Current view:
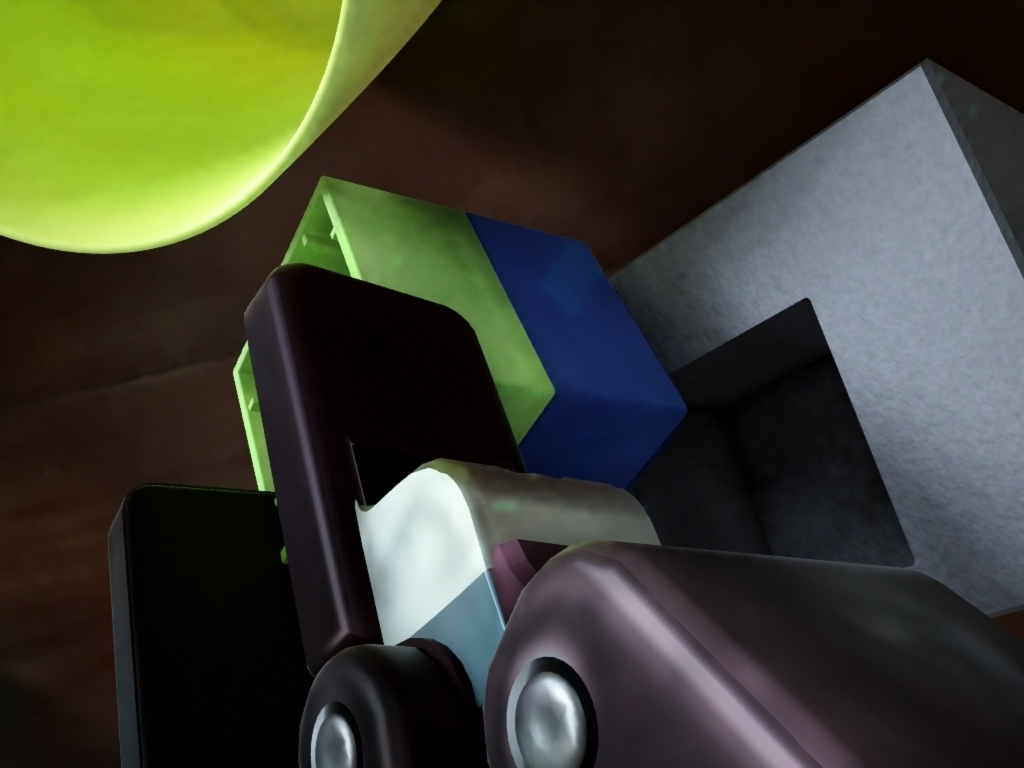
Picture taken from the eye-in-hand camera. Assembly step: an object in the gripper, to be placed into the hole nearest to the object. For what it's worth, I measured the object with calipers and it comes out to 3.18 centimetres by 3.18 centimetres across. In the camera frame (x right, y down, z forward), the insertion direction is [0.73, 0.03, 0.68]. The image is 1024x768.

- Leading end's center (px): (595, 410)
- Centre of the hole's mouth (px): (745, 474)
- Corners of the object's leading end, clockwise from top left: (608, 273), (695, 414), (582, 549), (516, 406)
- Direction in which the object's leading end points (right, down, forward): [0.82, 0.12, 0.56]
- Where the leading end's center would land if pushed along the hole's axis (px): (622, 410)
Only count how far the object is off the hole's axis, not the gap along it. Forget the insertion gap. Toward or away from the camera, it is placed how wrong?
Too far away from the camera
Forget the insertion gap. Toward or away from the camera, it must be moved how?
Toward the camera
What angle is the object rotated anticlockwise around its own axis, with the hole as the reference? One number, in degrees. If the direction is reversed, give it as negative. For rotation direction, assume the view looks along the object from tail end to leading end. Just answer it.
19.9
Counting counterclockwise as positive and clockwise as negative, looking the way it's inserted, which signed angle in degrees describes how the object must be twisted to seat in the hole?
-19.9°
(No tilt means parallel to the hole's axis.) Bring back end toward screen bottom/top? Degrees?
Toward screen bottom, 5.3°
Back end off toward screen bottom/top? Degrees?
Toward screen top, 5.3°
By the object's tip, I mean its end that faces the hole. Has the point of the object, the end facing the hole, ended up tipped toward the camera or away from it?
Toward the camera
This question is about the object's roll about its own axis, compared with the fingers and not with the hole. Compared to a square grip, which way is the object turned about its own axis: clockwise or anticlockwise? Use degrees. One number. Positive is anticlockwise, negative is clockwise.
4.8
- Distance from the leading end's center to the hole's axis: 21.6 mm
